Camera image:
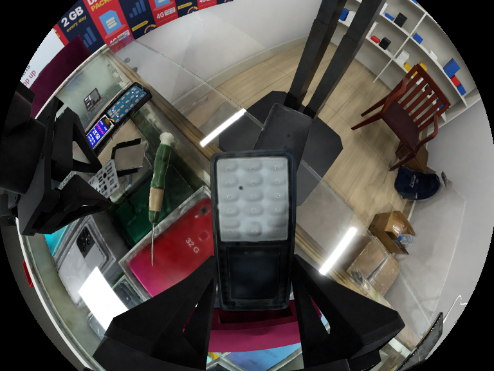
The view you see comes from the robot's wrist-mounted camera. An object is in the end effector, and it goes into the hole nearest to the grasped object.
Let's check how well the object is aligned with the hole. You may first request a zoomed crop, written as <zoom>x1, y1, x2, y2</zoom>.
<zoom>140, 90, 400, 350</zoom>
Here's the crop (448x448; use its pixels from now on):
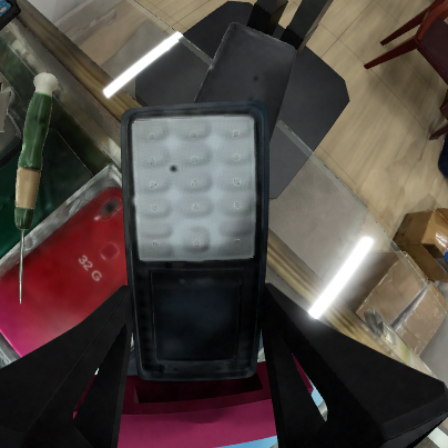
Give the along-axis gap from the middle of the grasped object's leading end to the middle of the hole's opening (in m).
0.0050 m
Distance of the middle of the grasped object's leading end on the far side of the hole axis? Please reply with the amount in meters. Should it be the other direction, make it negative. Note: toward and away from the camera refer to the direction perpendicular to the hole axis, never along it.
+0.0036
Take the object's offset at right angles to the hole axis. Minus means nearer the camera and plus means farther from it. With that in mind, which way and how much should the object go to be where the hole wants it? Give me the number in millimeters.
-3.6 mm
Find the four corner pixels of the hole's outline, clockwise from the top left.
(134, 385), (257, 372), (263, 388), (133, 403)
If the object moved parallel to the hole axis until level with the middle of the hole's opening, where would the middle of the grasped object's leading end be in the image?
(196, 384)
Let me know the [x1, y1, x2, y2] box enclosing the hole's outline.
[133, 372, 263, 403]
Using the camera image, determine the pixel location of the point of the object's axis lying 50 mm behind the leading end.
(195, 280)
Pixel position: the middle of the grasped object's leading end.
(196, 377)
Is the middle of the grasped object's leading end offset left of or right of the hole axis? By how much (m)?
Left, 0.0007 m
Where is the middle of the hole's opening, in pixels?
(198, 390)
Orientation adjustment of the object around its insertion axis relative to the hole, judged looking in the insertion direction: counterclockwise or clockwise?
counterclockwise
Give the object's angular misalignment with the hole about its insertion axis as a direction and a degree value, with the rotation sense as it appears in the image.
clockwise 6 deg
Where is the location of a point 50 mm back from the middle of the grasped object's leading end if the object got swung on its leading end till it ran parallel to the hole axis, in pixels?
(192, 287)
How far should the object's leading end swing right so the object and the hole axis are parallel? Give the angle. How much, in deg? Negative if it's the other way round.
+1
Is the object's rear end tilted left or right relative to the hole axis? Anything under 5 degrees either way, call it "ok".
ok
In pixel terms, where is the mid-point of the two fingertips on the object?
(196, 297)
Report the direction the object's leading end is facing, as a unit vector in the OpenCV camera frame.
[0.03, 1.00, 0.06]
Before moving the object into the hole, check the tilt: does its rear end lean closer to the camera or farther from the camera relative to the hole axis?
Farther
